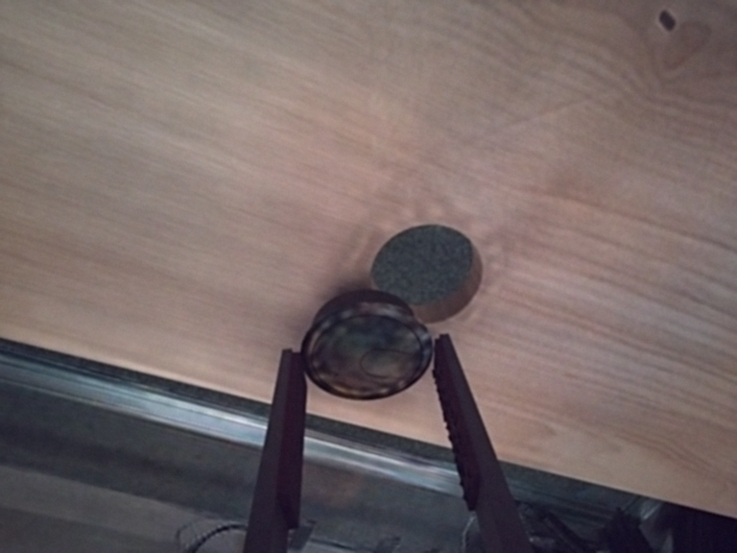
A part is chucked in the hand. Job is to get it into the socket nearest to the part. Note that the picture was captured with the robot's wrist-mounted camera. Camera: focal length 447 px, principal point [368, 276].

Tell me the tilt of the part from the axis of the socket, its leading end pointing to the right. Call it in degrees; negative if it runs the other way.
0
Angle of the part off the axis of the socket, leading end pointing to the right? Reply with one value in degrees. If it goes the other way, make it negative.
0
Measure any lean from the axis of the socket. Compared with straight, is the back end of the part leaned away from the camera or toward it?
Away from the camera
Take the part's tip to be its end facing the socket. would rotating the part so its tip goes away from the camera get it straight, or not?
yes
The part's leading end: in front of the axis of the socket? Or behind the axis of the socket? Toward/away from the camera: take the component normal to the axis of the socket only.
behind
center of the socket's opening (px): [426, 277]
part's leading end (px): [364, 332]
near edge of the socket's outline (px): [419, 225]
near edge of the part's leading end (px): [354, 289]
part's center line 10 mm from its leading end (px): [366, 349]
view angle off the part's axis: 41°
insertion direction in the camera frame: [-0.04, -0.47, 0.88]
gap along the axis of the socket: 10 mm
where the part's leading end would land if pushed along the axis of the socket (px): [363, 318]
